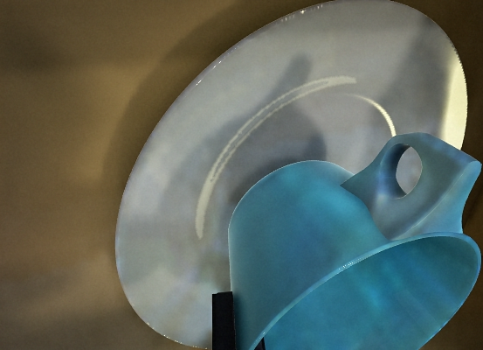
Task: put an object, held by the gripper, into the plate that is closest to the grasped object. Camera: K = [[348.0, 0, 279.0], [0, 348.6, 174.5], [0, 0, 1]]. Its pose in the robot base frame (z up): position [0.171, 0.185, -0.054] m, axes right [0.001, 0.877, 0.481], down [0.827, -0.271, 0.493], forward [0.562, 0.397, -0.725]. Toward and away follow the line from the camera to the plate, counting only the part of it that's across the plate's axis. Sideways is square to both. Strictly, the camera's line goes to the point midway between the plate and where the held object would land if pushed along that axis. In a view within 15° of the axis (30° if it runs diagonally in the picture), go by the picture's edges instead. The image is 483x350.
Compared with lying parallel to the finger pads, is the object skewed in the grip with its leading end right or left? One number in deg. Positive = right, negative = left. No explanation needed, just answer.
-14.2

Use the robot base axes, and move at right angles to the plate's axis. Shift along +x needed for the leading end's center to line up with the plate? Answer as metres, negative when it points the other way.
0.0163

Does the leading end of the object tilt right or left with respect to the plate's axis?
right

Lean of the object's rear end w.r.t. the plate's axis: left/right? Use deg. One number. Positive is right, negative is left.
-6.4

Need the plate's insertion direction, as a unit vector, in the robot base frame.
[0.00, 0.00, -1.00]

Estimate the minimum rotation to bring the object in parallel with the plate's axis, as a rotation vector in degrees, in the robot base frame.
[-6, -3, 0]

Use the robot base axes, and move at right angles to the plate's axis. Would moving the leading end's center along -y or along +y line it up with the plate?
+y

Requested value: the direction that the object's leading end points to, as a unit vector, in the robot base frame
[-0.05, 0.10, -0.99]

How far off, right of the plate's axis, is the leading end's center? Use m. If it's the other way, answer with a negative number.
-0.0106

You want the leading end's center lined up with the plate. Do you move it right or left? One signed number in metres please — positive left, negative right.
-0.0106

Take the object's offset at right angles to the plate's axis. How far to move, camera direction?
26.5 mm away from the camera.

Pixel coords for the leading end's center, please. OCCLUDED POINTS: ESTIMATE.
(293, 216)

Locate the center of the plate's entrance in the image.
(323, 219)

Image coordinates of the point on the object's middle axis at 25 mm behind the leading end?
(316, 252)

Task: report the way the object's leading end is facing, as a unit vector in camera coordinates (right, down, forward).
[-0.39, -0.56, 0.73]

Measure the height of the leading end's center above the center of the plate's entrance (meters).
0.0055

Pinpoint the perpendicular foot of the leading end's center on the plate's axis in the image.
(329, 225)

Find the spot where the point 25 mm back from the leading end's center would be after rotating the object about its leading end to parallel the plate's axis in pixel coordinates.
(321, 248)

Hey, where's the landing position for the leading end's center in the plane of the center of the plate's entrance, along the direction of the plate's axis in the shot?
(287, 210)
